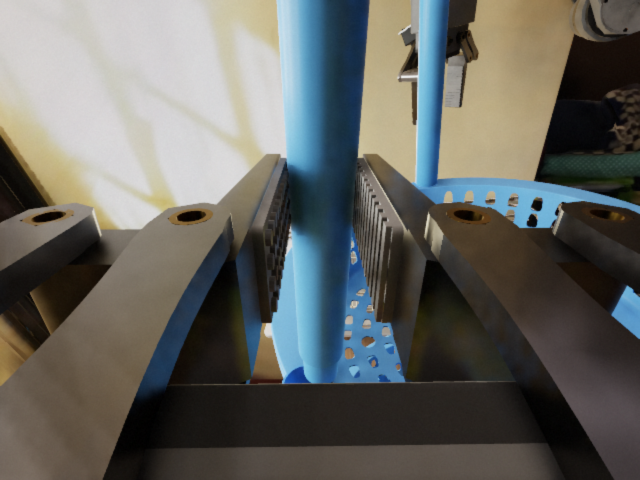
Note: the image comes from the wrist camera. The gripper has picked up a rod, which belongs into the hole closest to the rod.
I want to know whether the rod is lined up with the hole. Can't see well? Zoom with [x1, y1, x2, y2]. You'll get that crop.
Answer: [240, 280, 410, 450]
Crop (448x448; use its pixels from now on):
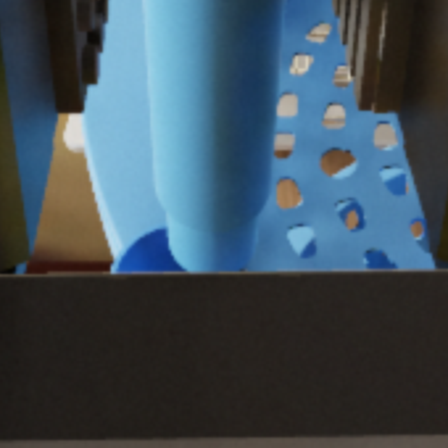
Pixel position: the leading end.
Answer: (212, 237)
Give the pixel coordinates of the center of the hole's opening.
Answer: (166, 272)
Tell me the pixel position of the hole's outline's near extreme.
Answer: (177, 319)
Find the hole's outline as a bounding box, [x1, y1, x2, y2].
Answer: [116, 228, 216, 322]
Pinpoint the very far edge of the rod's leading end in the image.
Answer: (202, 200)
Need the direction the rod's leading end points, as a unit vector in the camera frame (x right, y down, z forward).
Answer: [0.00, 0.81, 0.59]
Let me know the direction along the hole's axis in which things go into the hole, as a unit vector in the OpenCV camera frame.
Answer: [0.14, 0.82, 0.55]
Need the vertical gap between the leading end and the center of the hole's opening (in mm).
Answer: 3
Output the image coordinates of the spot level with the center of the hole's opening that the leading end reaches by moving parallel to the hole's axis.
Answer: (215, 248)
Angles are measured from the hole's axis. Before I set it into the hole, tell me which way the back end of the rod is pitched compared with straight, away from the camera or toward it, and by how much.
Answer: Toward the camera by 4.1°
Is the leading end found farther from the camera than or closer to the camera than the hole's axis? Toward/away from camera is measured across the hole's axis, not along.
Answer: farther
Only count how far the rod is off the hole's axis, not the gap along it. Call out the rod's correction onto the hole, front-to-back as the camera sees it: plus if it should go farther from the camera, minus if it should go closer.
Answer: -2 mm
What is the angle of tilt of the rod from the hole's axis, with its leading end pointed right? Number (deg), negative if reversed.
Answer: -7.4
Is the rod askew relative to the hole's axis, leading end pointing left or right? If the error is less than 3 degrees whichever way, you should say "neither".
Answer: left
